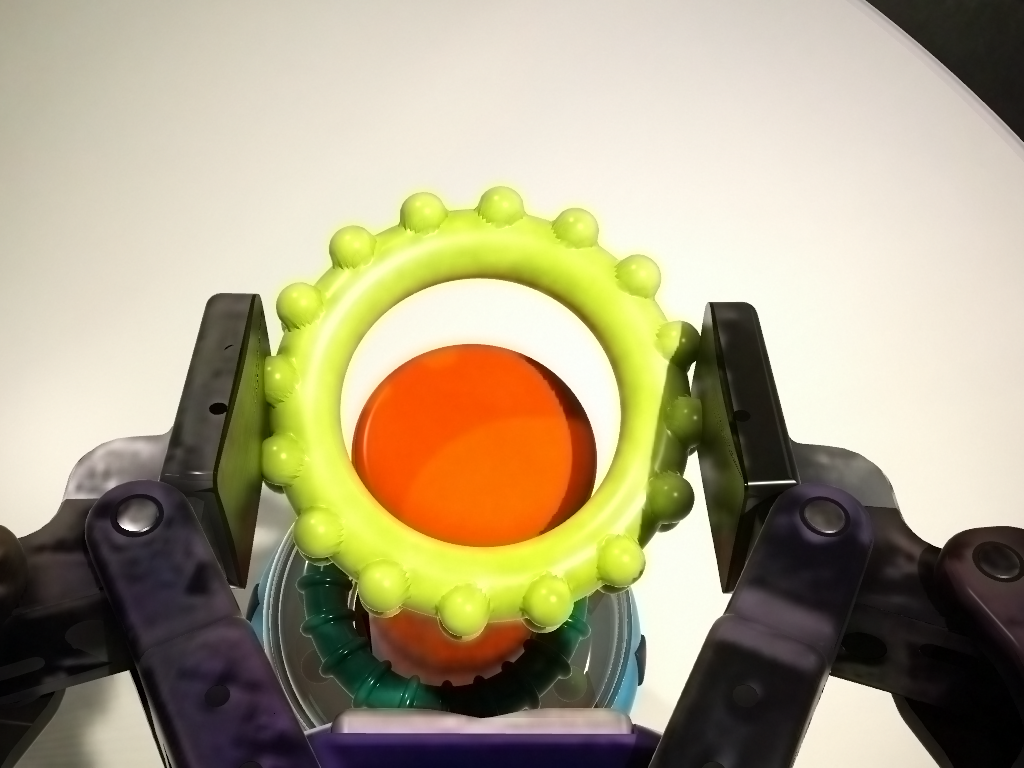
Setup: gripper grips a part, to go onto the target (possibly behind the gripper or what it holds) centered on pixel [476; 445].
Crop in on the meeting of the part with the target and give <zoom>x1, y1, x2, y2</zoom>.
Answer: <zoom>190, 130, 790, 730</zoom>
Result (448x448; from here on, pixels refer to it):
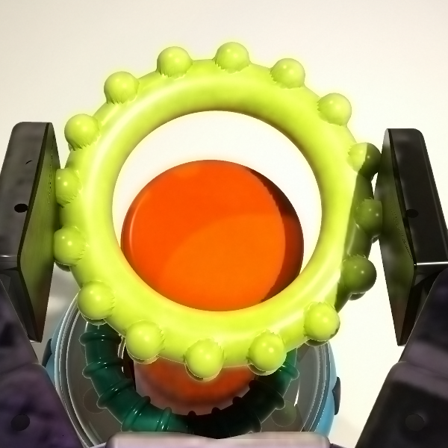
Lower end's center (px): (216, 216)
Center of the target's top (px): (213, 235)
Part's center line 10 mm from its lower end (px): (218, 205)
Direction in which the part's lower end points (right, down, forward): [-0.05, 0.26, 0.97]
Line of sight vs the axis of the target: 24°
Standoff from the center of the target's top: 10.1 mm
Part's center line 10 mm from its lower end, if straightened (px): (220, 195)
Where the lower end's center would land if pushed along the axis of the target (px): (214, 236)
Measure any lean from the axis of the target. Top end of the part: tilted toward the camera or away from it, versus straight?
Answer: Toward
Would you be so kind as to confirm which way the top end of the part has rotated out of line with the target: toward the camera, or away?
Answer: Toward
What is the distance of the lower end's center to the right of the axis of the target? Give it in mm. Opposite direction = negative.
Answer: +0.1
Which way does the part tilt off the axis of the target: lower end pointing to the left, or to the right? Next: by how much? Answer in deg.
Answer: 1° right
